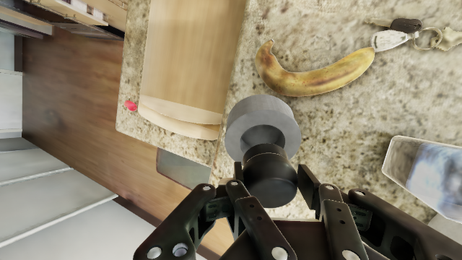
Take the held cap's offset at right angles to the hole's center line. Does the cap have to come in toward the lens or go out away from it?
out

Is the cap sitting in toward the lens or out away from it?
in

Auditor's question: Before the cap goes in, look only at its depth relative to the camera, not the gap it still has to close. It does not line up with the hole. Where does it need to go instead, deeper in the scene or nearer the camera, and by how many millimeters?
Deeper in the scene, 5 mm
